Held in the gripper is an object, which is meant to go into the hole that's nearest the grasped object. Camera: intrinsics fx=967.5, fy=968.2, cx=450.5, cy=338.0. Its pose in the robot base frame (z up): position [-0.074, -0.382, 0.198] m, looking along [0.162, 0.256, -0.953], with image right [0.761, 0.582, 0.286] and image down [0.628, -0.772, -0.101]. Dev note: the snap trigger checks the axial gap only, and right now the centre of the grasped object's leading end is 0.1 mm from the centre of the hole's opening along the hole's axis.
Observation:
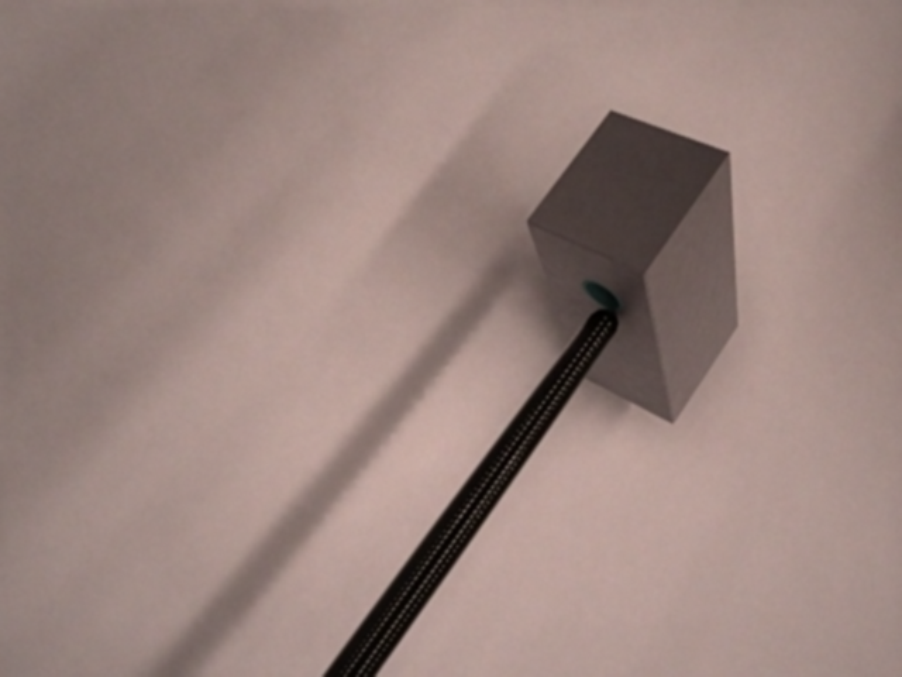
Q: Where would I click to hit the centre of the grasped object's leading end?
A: (611, 312)
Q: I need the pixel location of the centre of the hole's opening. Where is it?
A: (602, 295)
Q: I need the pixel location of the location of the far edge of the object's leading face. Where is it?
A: (607, 317)
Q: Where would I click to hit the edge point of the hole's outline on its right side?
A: (618, 307)
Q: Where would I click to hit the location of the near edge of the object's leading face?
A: (614, 307)
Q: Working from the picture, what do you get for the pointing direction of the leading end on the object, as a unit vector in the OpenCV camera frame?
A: [0.58, -0.74, 0.33]
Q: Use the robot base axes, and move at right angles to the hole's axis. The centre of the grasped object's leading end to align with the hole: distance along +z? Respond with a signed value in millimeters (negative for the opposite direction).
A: +3.2
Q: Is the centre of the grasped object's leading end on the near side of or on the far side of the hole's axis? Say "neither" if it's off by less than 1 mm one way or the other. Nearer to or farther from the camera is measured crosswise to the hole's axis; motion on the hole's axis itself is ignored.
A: Far side
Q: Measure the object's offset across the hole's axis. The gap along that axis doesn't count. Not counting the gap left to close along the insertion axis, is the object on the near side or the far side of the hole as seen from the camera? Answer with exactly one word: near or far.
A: far
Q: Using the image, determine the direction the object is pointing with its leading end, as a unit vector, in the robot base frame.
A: [0.03, 1.00, -0.07]
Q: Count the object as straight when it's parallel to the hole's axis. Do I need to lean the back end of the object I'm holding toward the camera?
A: No.
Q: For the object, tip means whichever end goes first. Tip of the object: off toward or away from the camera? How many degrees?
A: Away, 4°
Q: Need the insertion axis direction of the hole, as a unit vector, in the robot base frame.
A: [0.00, 1.00, 0.00]
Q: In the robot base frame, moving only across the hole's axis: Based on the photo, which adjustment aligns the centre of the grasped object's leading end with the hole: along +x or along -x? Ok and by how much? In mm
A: -x, 4.1 mm
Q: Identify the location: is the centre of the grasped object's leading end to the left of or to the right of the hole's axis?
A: Right
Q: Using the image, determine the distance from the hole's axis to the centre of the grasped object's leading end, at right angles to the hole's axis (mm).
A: 5.2 mm
